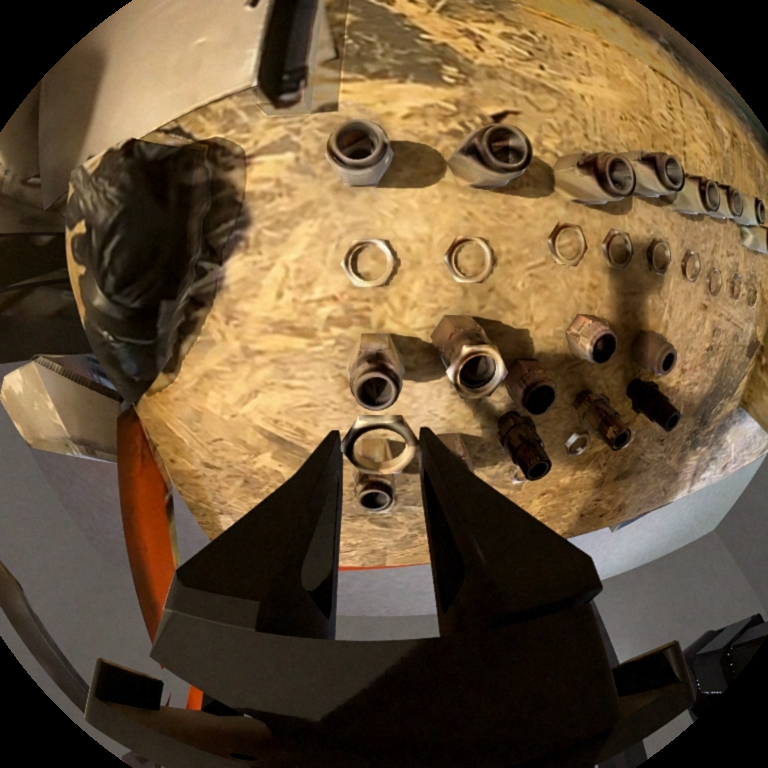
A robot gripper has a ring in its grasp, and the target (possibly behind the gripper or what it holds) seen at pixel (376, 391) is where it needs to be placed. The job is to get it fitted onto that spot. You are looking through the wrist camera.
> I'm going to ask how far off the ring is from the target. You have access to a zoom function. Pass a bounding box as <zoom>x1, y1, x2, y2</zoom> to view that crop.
<zoom>280, 330, 430, 480</zoom>
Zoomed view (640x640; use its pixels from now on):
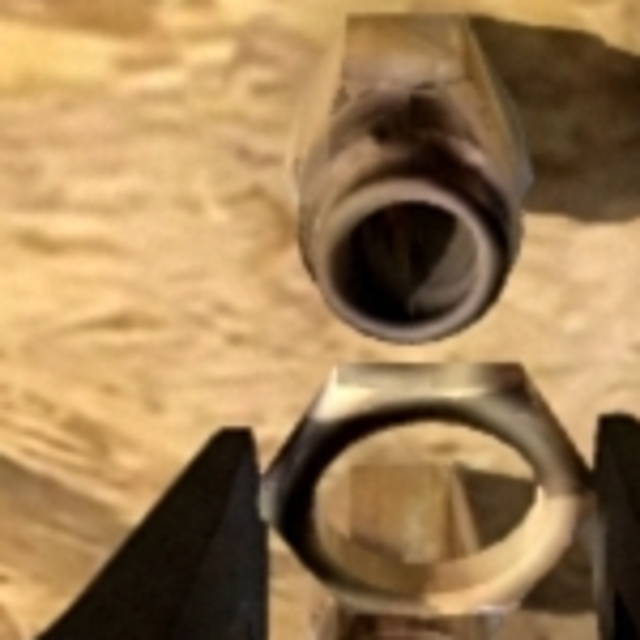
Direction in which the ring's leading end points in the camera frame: [-0.03, -0.50, 0.87]
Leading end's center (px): (428, 482)
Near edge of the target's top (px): (407, 170)
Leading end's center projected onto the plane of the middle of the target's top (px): (417, 276)
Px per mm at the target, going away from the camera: 8.2

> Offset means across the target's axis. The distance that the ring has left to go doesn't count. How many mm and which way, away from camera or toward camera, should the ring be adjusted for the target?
1.9 mm toward the camera.

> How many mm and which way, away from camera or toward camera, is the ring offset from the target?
1.9 mm away from the camera.
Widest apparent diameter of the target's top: 199 px
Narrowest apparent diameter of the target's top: 173 px
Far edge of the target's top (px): (415, 345)
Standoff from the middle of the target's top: 35.1 mm

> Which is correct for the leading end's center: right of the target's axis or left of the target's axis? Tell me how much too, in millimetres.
Right, 0.6 mm
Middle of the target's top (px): (411, 261)
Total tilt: 2.0 degrees
